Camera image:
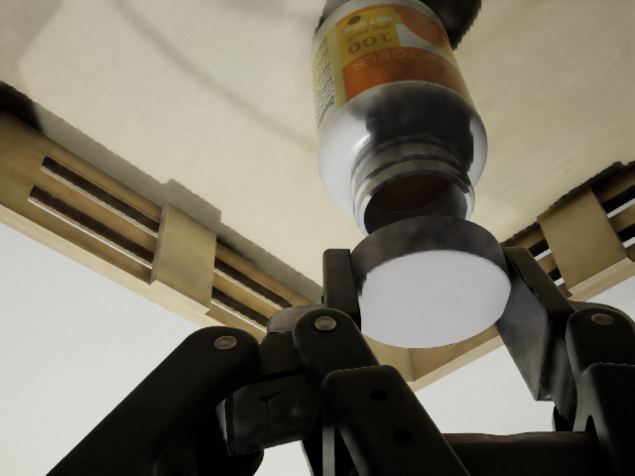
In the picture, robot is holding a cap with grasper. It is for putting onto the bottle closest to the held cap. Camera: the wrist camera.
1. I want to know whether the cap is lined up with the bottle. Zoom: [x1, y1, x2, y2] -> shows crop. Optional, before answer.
[240, 100, 550, 410]
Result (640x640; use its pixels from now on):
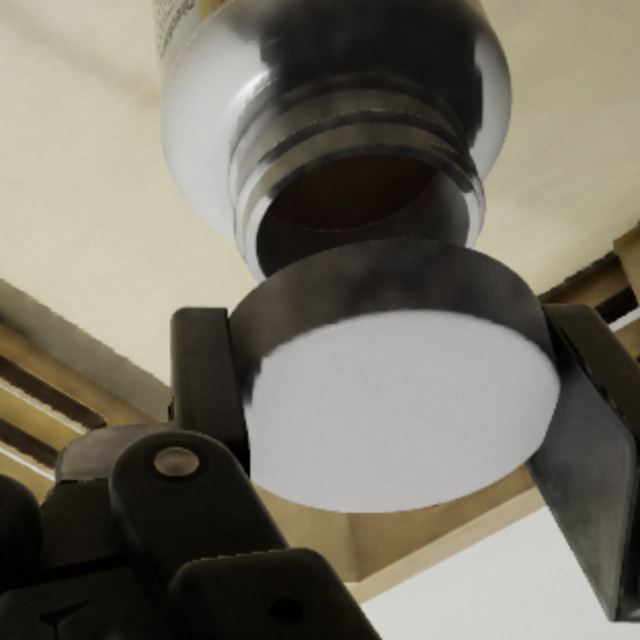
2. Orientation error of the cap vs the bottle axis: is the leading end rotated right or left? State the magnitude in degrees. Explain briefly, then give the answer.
Leading end at [378, 351]
10 mm back along its center line: [389, 416]
If it were straight, that would be at [392, 412]
The difference has a component of 4.0 px left
At about 8.47 px/mm, that's 4.0 / 8.47 = 0.5 mm
Its tail end leans asin(0.5 / 10) = 3° that way, so its leading end points right
So: 3° right
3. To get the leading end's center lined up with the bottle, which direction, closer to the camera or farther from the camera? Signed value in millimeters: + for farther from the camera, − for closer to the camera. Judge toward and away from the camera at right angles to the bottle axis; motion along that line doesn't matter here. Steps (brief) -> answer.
Leading end at [378, 351], bottle at [362, 238]
Gap along the axis ≈ 32.8 mm
Pushed straight on, it lands at [340, 182]
Its miss has a component of 59.8 px closer to the camera
Scale that way ≈ 5.11 px/mm
Offset = 59.8 / 5.11 = 11.7 mm
So: +11.7
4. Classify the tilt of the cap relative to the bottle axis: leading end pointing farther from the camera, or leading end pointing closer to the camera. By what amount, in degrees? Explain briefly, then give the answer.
Leading end at [378, 351]
10 mm back along its center line: [389, 416]
If it were straight, that would be at [392, 412]
The difference has a component of 2.9 px farther from the camera
At about 5.32 px/mm, that's 2.9 / 5.32 = 0.5 mm
Its tail end leans asin(0.5 / 10) = 3° that way, so its leading end points closer to the camera
So: 3° closer
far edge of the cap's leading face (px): [400, 442]
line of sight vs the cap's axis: 51°
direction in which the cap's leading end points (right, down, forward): [-0.02, -0.74, 0.67]
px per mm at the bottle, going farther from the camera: 4.9
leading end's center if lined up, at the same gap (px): [402, 407]
